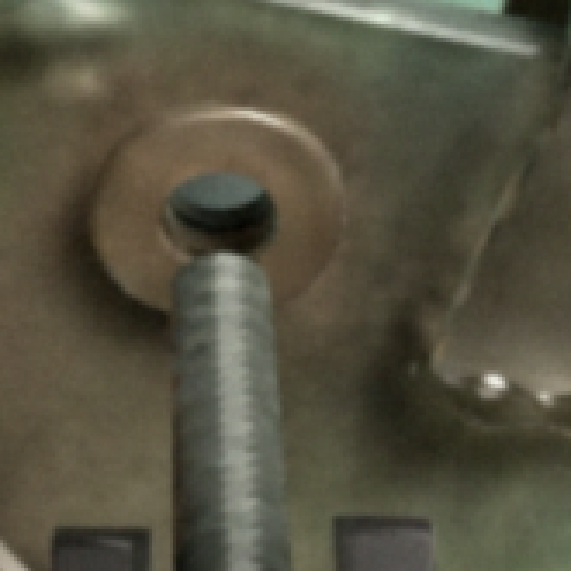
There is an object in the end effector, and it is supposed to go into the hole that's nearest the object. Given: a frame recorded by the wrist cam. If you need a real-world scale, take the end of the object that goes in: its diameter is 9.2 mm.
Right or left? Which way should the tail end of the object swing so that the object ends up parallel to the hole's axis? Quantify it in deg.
1.5° right
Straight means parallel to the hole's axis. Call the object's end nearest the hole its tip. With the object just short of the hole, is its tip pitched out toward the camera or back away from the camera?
Out toward the camera
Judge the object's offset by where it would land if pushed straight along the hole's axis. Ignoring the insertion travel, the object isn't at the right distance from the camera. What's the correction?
Bring it closer to the camera.
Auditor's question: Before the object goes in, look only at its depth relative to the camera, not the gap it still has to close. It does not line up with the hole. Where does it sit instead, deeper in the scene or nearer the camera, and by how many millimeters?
Deeper in the scene, 1.8 mm
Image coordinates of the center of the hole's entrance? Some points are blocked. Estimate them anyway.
[218, 222]
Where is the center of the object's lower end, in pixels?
[219, 285]
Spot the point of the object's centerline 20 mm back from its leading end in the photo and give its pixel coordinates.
[227, 448]
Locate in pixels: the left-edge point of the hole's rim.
[158, 227]
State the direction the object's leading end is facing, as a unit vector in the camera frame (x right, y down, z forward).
[-0.05, -0.68, 0.73]
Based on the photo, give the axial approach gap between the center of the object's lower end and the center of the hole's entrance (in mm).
7.5
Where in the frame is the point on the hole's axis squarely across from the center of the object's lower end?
[222, 269]
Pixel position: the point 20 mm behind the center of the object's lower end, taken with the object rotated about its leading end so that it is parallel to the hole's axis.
[232, 432]
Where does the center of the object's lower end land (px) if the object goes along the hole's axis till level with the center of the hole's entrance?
[215, 238]
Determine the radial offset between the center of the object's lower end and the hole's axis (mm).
1.8
